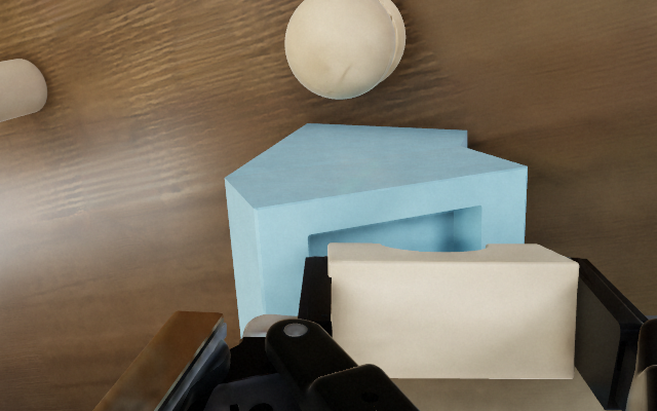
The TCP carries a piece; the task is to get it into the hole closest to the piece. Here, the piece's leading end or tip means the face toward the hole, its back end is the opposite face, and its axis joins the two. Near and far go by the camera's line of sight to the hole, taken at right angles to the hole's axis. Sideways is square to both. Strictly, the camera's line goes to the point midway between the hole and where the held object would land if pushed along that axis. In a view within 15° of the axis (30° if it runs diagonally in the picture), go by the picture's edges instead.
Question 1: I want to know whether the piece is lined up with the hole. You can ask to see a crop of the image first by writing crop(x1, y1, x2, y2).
crop(220, 21, 610, 411)
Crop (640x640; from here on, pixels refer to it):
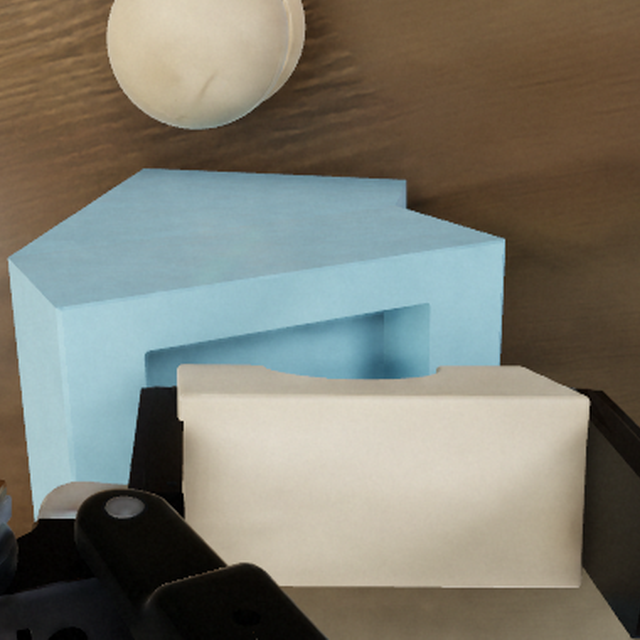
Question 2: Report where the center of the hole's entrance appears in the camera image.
(296, 397)
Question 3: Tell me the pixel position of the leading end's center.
(348, 446)
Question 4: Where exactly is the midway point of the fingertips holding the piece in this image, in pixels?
(358, 426)
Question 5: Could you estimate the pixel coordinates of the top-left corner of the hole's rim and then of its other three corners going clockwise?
(144, 351), (430, 302), (427, 437), (153, 498)
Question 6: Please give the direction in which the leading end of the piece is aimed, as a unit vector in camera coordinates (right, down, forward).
[-0.01, -0.10, 1.00]
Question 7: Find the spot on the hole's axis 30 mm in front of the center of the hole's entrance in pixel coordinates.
(376, 456)
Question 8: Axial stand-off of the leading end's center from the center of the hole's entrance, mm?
23.1 mm
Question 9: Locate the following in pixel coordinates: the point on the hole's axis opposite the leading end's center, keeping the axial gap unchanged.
(355, 441)
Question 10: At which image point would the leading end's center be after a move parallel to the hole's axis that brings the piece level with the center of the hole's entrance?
(289, 401)
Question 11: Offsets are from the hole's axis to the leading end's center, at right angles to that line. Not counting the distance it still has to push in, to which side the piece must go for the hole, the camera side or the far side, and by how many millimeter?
To the far side, 0.6 mm.
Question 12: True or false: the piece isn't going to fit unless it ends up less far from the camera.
False
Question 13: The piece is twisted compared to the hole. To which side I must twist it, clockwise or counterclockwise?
Counterclockwise
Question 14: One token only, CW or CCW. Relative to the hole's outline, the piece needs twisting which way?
CCW
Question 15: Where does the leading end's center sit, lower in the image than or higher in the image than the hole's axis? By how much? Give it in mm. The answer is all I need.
lower, 1.4 mm
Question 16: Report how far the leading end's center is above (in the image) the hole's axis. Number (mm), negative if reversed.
-1.4
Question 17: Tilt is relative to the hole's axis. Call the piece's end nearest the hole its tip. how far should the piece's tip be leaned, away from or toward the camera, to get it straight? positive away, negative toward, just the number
-22°
